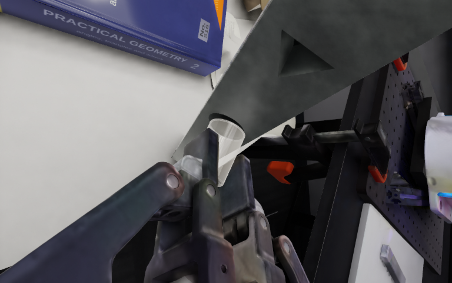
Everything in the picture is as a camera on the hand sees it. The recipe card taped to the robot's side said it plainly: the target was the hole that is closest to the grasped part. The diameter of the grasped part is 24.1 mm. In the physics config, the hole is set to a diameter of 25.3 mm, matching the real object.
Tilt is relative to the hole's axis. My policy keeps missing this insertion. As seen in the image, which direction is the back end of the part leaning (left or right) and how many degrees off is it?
Right, 3 degrees

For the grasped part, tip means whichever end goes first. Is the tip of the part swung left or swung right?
It's swung left.

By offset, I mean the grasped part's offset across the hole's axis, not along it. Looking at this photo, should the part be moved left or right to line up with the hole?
It should be moved left.

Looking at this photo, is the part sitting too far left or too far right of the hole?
It's sitting too far right.

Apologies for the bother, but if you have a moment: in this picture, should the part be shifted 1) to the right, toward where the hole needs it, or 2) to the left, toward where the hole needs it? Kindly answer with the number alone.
2
